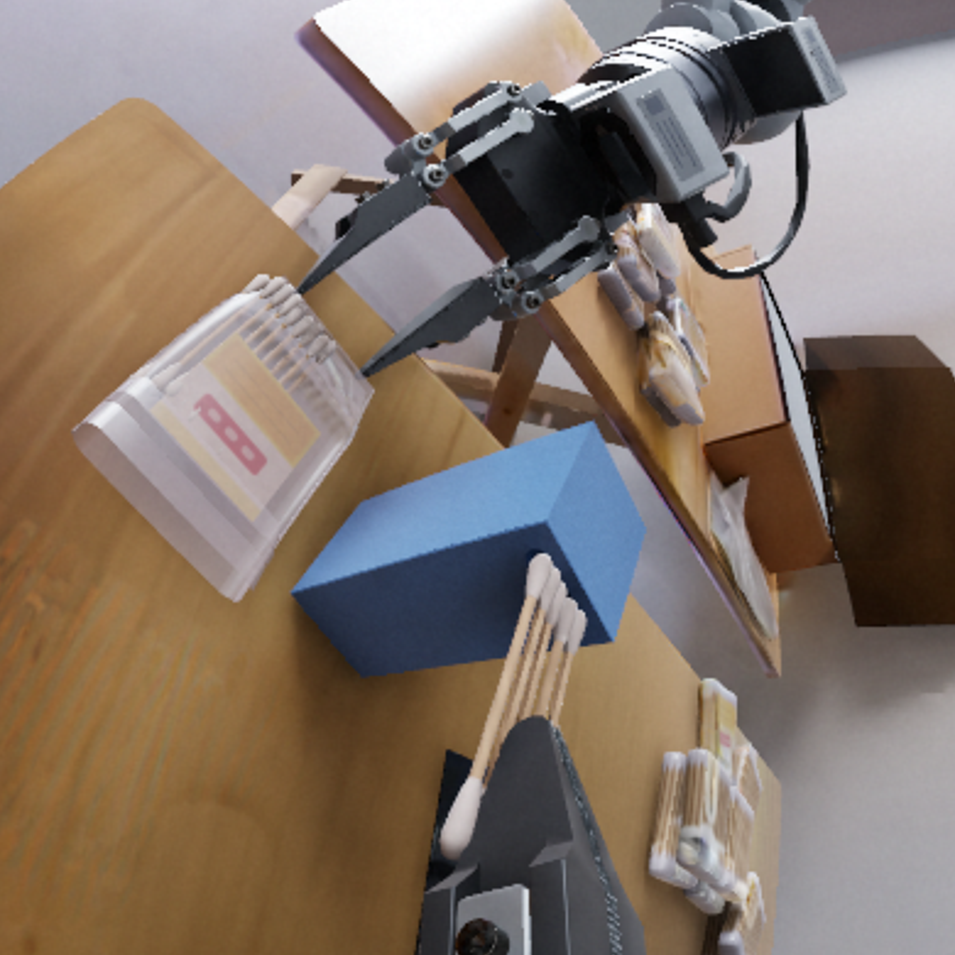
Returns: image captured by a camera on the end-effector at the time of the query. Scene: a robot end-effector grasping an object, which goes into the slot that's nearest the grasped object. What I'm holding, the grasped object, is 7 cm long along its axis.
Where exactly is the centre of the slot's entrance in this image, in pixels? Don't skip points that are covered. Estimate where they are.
(552, 587)

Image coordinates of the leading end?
(560, 585)

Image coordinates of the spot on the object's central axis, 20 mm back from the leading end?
(543, 650)

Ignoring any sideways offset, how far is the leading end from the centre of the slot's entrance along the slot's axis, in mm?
2.1 mm

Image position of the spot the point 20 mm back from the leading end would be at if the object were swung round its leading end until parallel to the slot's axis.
(534, 651)

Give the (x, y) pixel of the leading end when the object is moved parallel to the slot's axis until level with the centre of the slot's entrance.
(563, 579)

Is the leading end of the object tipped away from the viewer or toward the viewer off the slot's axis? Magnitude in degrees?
4 deg away

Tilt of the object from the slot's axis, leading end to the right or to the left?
left

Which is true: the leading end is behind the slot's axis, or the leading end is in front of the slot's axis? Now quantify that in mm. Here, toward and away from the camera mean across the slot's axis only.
3.6 mm in front

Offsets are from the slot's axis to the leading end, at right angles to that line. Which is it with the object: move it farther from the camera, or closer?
Move it farther from the camera, 3.6 mm.
